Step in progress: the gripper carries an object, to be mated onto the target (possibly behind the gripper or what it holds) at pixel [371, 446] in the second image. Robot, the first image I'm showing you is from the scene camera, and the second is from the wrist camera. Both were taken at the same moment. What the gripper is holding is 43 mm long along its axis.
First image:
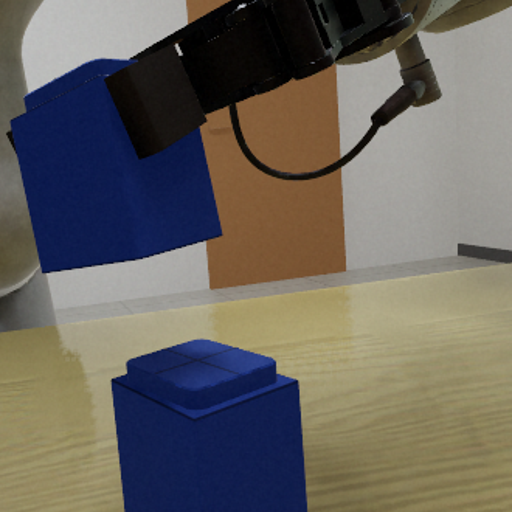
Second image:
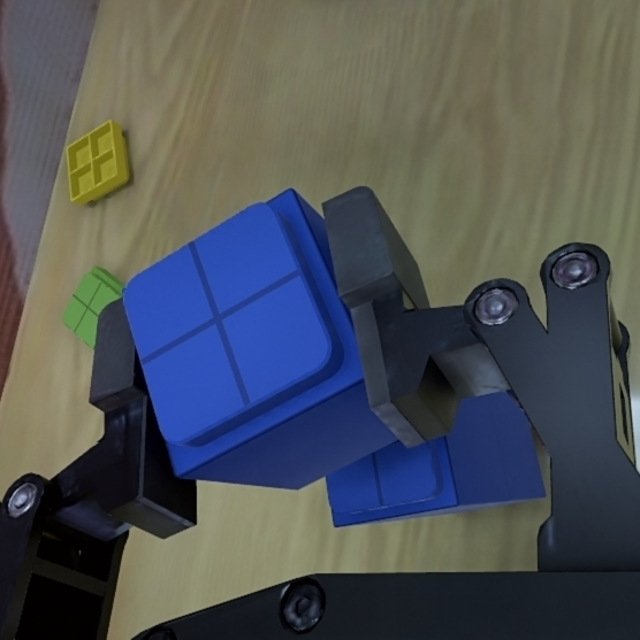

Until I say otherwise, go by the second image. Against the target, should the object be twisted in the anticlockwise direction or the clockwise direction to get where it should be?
clockwise
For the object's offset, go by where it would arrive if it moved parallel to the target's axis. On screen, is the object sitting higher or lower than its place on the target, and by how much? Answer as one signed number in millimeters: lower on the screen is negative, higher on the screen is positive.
+12.6 mm
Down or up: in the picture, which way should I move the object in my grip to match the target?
down
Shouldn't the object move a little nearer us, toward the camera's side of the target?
No
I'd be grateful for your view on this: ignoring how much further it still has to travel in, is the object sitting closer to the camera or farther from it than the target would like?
closer
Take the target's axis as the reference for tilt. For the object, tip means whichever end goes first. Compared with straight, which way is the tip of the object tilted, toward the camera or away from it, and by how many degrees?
Away from the camera, 7.3°
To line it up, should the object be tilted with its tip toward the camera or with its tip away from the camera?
Tilt it 7.3° with its tip toward the camera.
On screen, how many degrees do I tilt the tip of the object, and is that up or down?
4.6°, up
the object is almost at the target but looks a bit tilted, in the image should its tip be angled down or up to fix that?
its tip should be angled up.
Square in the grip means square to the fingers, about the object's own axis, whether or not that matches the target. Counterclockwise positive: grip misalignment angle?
+6.0°
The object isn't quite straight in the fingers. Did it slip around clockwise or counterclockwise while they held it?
It slipped around counterclockwise, 6.0 degrees.
